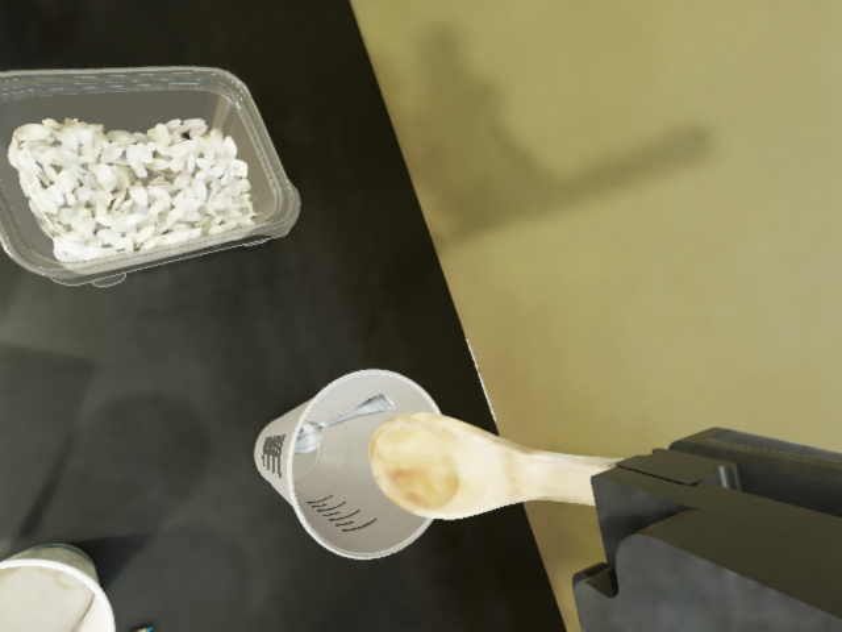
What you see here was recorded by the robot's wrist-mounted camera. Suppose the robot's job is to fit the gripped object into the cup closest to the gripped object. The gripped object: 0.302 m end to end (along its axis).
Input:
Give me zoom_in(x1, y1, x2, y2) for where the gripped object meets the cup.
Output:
zoom_in(120, 202, 550, 632)
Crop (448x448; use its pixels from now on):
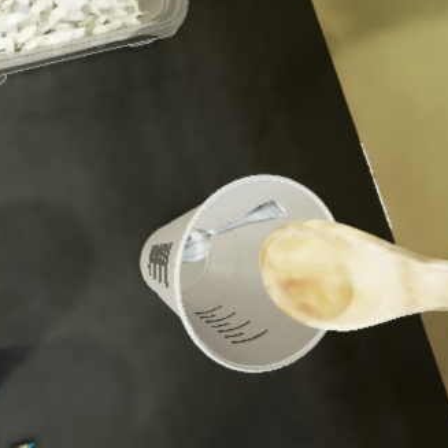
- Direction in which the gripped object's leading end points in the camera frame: [-0.63, 0.17, 0.76]
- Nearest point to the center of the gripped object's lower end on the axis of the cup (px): (279, 269)
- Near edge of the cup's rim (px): (181, 257)
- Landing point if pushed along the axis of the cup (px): (255, 269)
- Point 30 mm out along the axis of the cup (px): (297, 271)
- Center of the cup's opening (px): (269, 268)
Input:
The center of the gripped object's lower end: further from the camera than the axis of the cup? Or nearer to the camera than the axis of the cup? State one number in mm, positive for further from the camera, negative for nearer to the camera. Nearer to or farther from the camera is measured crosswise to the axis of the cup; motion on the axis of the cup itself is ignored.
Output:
-7.6
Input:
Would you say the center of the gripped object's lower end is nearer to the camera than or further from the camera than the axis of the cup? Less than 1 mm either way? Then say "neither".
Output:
Nearer
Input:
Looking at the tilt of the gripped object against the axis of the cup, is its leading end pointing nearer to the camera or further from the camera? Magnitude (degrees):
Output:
8° nearer
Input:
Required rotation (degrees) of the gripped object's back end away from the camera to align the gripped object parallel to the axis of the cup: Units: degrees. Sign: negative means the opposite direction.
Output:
-8
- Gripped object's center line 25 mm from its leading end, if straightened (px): (288, 273)
